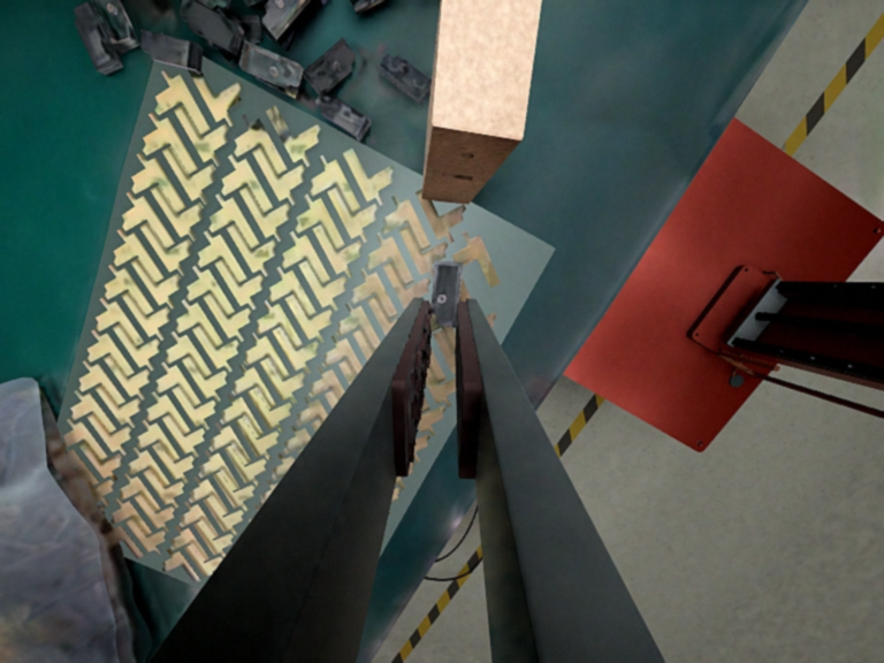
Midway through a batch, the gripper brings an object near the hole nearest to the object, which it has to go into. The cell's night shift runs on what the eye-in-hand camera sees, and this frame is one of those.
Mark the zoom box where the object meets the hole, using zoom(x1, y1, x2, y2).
zoom(290, 120, 540, 370)
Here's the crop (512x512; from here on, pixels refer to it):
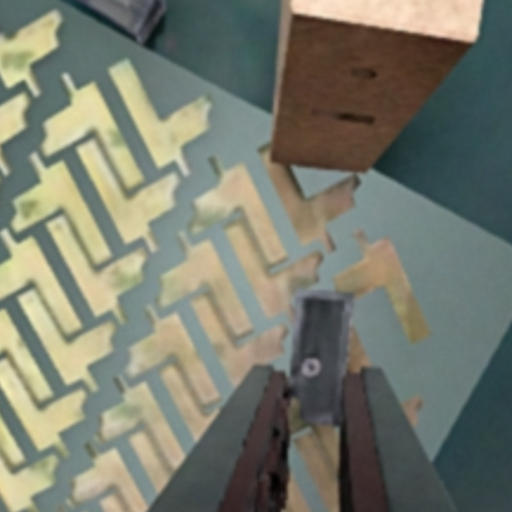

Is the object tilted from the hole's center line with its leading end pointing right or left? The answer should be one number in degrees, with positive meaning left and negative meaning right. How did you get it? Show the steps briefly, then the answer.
Leading end at (325, 290)
20 mm back along its center line: (314, 417)
If it were straight, that would be at (312, 417)
The difference has a component of 1.3 px right
At about 6.2 px/mm, that's 1.3 / 6.2 = 0.2 mm
Its tail end leans asin(0.2 / 20) = 1° that way, so its leading end points left
So: 1

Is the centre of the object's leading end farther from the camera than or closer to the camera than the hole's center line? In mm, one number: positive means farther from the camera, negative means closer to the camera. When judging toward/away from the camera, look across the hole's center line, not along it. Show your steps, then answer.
Leading end at (325, 290), hole at (342, 116)
Gap along the axis ≈ 26.0 mm
Pushed straight in, it lands at (343, 109)
Its miss has a component of 7.3 px closer to the camera
Scale that way ≈ 2.38 px/mm
Offset = 7.3 / 2.38 = 3.1 mm
So: -3.1

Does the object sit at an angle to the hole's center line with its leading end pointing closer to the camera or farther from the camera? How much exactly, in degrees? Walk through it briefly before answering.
If it were straight, the object would be seen about 87° from end-on
It's seen about 86° from end-on
Its tail end leans 87 - 86 = 1° closer to the camera, so its leading end points farther from the camera
So: 1 degree farther

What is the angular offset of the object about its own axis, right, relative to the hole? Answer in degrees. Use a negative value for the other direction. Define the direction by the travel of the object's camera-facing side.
-14

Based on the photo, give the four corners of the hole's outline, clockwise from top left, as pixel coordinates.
(312, 108), (376, 117), (371, 124), (310, 115)

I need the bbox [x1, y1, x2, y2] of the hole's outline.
[310, 108, 376, 124]

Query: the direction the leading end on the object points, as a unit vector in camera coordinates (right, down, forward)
[0.09, -0.98, -0.18]

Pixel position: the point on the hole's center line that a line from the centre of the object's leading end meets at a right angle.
(325, 291)

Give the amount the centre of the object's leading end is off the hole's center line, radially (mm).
3.1
